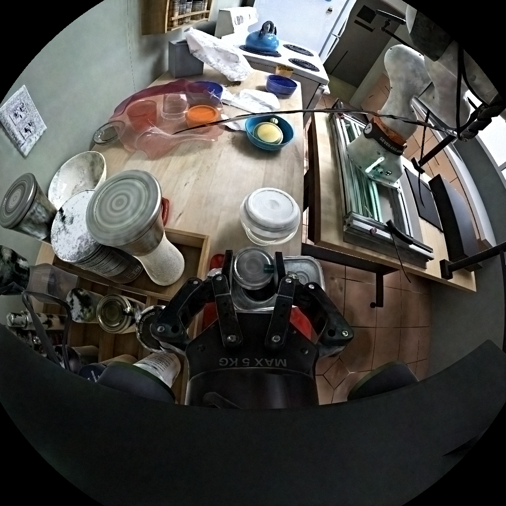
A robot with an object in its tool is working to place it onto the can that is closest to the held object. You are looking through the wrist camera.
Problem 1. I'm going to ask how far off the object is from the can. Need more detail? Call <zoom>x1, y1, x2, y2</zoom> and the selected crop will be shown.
<zoom>220, 220, 330, 330</zoom>
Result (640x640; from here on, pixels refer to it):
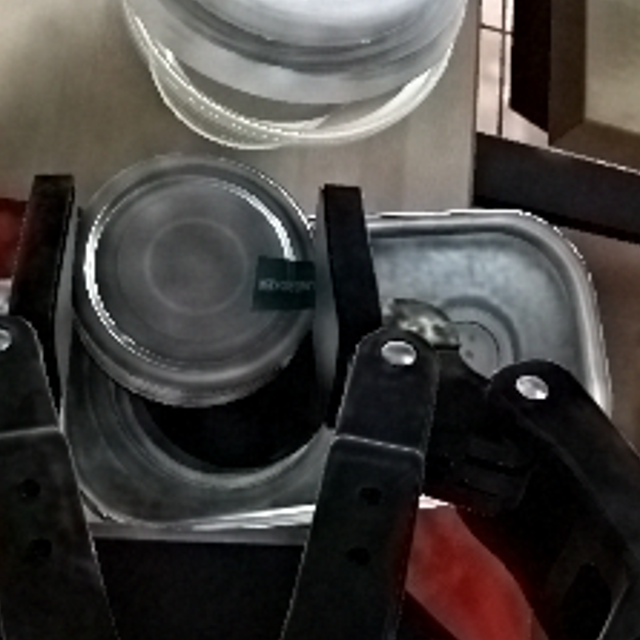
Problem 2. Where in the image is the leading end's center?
(190, 292)
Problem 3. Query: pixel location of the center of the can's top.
(239, 364)
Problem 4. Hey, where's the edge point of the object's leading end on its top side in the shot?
(188, 183)
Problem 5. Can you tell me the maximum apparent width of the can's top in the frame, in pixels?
210
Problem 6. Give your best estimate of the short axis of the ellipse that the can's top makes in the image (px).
199
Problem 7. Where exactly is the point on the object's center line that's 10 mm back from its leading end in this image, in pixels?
(195, 271)
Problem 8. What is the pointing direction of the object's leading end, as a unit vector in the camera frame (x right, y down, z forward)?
[-0.09, 0.43, 0.90]
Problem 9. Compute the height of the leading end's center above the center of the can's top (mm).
6
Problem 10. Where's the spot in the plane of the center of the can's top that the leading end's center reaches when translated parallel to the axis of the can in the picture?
(183, 299)
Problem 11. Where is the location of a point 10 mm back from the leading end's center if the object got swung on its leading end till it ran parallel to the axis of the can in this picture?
(202, 279)
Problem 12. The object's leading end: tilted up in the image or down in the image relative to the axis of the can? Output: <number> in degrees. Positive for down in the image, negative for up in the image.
7
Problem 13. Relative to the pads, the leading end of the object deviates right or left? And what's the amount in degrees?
3° left
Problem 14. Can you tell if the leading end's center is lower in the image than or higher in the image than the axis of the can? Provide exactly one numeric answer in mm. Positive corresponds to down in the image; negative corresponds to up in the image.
-12
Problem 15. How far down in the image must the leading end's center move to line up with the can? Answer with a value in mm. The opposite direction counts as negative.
12
